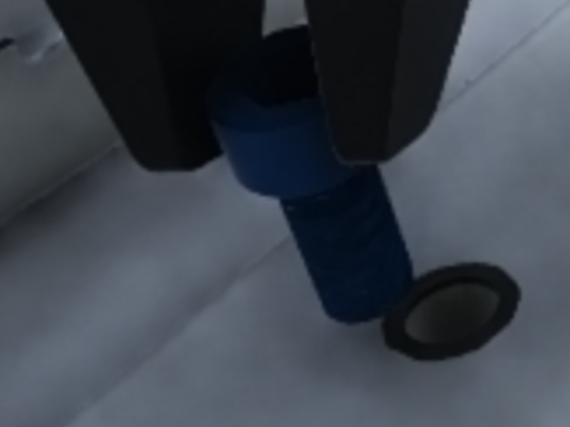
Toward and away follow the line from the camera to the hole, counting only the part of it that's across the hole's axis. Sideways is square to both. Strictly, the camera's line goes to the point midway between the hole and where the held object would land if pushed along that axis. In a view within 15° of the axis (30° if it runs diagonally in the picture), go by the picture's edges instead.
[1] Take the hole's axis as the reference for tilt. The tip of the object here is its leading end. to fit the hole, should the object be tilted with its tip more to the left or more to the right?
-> left
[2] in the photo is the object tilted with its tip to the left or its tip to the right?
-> right
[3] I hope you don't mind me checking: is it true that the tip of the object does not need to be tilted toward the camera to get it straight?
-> No
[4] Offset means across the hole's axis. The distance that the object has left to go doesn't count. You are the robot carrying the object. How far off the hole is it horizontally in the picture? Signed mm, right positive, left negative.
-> -6.6 mm
